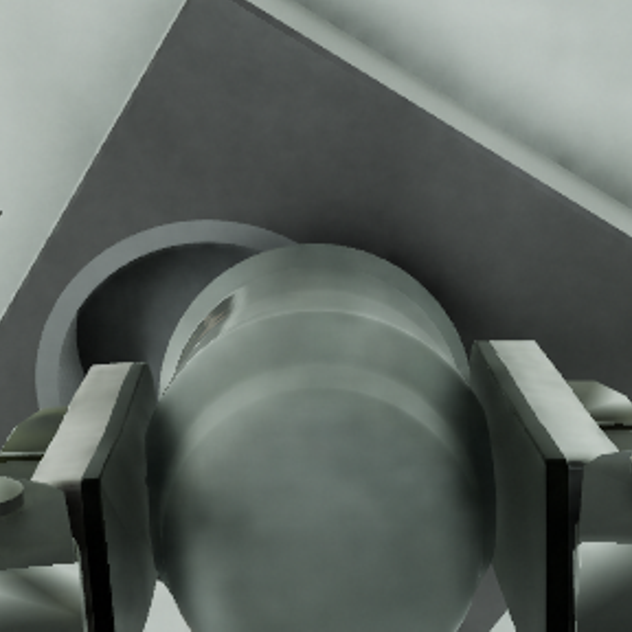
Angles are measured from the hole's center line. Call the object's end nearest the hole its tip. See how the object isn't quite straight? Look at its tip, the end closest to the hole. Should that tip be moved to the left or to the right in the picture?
Left

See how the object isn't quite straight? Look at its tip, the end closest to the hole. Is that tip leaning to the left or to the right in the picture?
Right

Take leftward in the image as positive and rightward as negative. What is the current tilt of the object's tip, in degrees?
-2°

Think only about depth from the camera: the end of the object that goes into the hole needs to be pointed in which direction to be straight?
Toward the camera

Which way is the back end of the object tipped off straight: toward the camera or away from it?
The back end is tipped toward the camera.

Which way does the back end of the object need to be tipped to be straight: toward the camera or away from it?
The back end needs to be tipped away from the camera.

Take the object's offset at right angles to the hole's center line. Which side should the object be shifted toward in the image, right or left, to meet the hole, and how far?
Left, 15 mm

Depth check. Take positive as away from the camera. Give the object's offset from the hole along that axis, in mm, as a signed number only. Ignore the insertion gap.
-2
